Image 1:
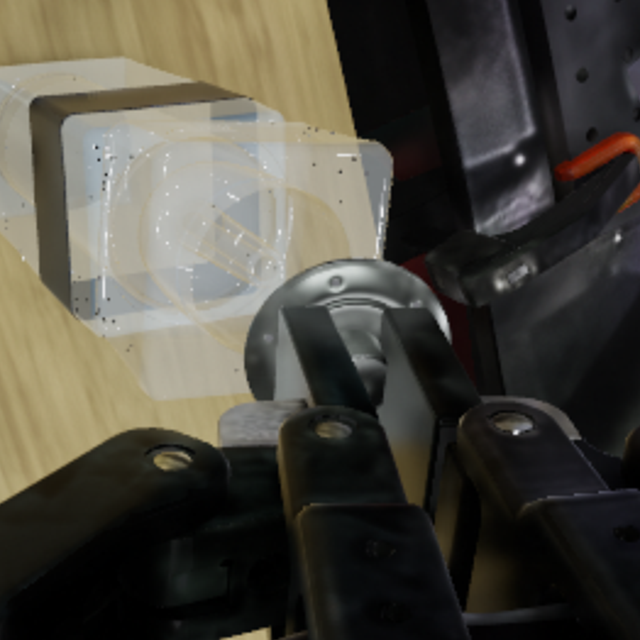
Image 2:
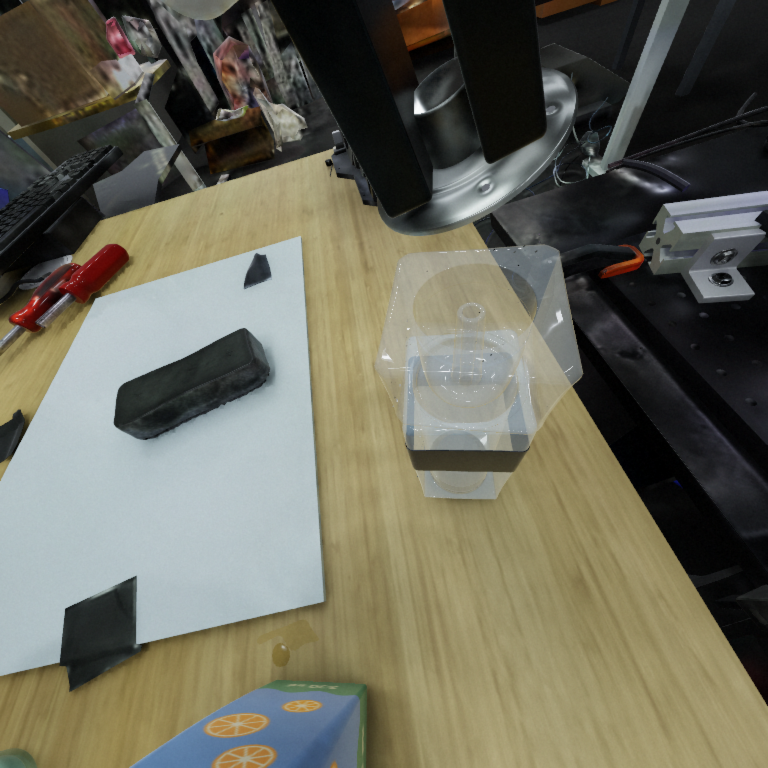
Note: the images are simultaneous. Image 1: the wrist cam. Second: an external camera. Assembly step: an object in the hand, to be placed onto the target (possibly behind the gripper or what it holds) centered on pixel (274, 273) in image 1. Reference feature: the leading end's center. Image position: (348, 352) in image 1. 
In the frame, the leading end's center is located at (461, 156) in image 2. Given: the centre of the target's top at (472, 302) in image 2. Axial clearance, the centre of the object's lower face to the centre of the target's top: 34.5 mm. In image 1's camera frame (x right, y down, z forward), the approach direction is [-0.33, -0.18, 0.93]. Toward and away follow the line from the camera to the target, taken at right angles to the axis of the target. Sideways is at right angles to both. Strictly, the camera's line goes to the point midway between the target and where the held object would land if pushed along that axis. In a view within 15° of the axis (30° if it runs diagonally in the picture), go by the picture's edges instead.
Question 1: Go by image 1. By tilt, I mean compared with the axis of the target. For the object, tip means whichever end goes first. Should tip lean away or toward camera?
toward

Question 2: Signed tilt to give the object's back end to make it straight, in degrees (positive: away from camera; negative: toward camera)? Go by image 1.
+11°

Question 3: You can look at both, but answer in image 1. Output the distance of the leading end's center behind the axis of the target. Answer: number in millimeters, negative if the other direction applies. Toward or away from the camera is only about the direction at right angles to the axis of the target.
-1.6

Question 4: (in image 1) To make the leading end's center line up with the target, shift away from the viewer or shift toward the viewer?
away

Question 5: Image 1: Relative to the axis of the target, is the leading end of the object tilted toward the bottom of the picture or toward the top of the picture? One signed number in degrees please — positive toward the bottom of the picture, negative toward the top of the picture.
-18

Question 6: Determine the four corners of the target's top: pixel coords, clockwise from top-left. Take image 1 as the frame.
(159, 144), (398, 145), (372, 384), (143, 405)

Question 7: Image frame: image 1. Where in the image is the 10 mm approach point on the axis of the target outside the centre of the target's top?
(299, 289)

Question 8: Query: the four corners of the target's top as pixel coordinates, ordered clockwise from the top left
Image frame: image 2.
(398, 251), (559, 240), (587, 380), (371, 372)

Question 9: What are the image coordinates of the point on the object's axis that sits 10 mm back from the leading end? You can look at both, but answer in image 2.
(439, 85)

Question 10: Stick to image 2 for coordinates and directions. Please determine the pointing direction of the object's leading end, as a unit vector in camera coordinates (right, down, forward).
[0.51, 0.36, 0.78]

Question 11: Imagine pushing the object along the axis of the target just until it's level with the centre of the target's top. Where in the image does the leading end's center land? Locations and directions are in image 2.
(457, 309)

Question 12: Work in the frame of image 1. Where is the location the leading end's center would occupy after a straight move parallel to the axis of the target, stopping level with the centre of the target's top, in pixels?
(254, 289)

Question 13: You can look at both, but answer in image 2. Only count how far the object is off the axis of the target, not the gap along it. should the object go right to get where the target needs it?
yes
